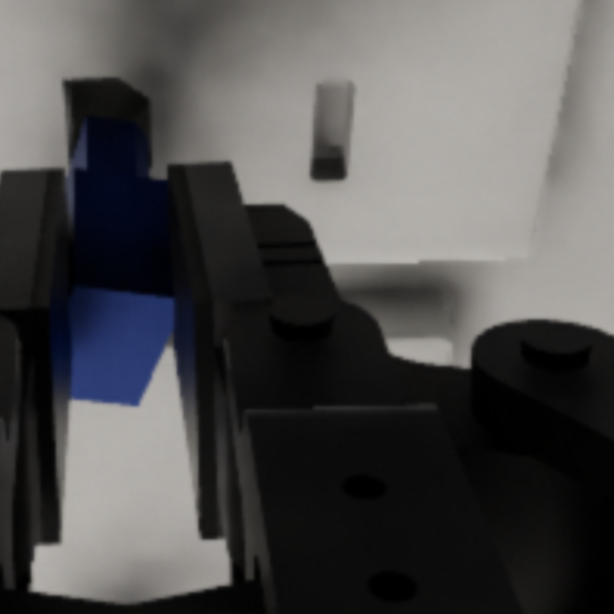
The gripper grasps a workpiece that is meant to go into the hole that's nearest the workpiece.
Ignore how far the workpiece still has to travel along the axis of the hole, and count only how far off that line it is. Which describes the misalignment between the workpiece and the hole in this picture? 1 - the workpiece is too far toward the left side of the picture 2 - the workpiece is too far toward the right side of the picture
1
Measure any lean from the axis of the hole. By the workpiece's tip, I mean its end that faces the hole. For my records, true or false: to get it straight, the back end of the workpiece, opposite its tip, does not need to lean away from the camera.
True
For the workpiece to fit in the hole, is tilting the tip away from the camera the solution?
Yes
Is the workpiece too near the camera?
No
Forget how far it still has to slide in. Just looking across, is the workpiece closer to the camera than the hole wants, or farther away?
farther away
